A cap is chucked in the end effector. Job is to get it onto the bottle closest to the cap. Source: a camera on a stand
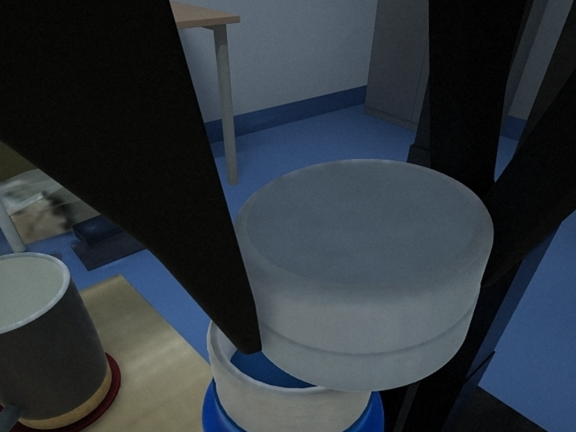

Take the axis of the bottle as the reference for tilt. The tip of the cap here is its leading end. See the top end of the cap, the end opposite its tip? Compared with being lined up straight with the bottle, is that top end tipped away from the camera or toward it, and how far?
Toward the camera, 2 degrees.

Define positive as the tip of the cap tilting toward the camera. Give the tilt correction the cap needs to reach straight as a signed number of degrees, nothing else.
2

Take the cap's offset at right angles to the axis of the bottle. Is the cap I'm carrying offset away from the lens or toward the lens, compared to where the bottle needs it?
It's offset away from the lens.

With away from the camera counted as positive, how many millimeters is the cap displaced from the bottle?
2 mm

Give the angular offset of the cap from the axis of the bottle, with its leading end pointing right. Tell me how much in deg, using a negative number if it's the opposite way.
6

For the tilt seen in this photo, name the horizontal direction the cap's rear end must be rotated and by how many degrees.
Right, 6°

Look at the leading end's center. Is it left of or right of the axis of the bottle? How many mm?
11 mm right
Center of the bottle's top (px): (295, 326)
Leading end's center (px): (354, 303)
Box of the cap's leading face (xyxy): [248, 241, 467, 393]
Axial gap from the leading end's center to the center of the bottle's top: 5 mm
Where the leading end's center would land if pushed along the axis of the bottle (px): (351, 323)
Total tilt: 6°
